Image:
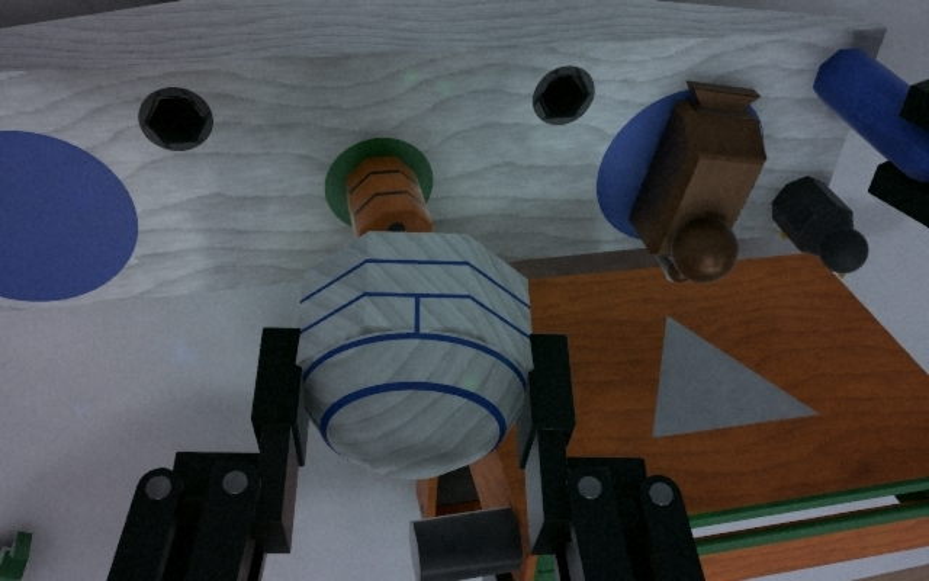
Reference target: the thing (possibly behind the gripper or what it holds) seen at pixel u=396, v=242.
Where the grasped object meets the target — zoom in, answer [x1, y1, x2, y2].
[170, 0, 690, 520]
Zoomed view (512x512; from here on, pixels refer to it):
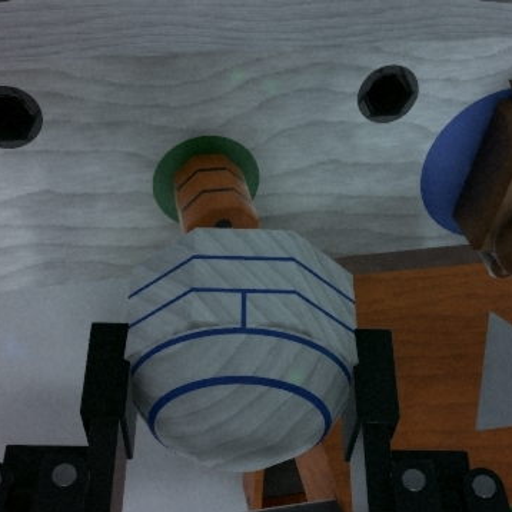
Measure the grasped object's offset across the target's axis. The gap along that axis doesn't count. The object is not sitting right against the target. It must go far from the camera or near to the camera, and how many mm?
Far from the camera, by 4.8 mm.
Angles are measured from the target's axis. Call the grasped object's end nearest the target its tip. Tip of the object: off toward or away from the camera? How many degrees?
Toward, 10°
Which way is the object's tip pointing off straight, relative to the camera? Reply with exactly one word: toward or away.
toward
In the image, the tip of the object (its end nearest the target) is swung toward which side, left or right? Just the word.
right
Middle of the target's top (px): [222, 238]
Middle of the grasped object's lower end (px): [241, 298]
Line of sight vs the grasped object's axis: 53 degrees
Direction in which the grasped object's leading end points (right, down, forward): [-0.02, -0.79, 0.61]
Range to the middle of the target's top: 17.9 cm
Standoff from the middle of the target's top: 24.6 mm
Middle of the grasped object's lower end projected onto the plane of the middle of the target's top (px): [219, 219]
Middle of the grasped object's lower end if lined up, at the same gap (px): [245, 317]
